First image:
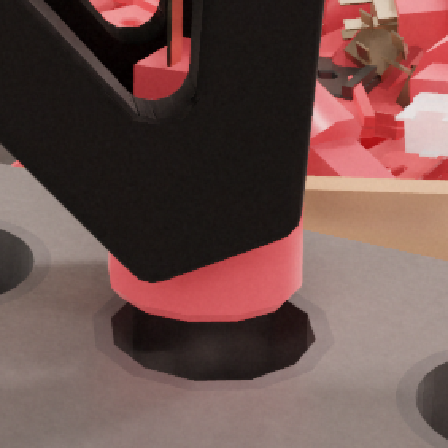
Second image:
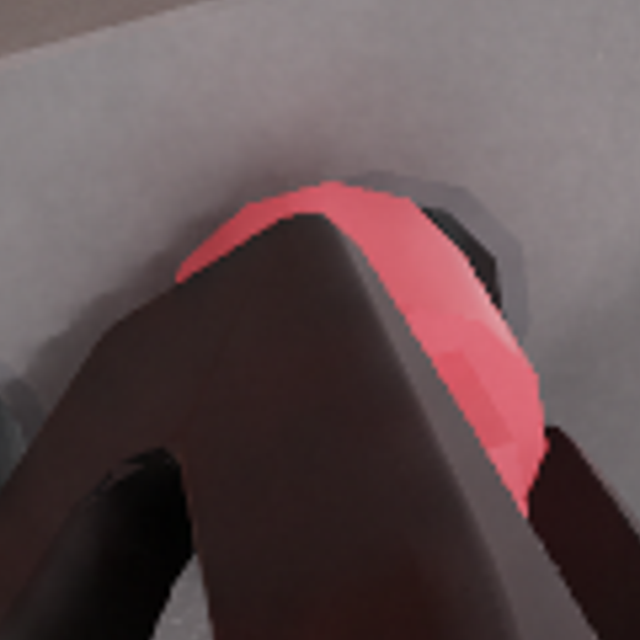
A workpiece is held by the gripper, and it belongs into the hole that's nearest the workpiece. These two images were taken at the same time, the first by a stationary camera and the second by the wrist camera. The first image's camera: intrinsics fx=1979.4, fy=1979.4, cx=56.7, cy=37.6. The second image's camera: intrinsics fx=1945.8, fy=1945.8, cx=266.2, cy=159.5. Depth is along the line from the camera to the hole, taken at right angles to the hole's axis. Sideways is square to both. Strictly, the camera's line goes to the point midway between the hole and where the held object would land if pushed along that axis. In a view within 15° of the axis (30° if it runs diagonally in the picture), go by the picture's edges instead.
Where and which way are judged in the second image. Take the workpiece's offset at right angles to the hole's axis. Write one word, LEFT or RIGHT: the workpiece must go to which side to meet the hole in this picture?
RIGHT

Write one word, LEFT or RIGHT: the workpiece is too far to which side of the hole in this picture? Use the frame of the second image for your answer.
LEFT

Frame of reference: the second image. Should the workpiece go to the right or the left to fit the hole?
It should go to the right.

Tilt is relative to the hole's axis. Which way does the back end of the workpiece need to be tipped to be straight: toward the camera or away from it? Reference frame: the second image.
The back end needs to be tipped away from the camera.

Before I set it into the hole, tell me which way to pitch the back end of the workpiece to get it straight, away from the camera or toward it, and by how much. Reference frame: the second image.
Away from the camera by 5°

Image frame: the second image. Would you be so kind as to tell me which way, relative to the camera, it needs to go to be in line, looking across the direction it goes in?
Away from the camera
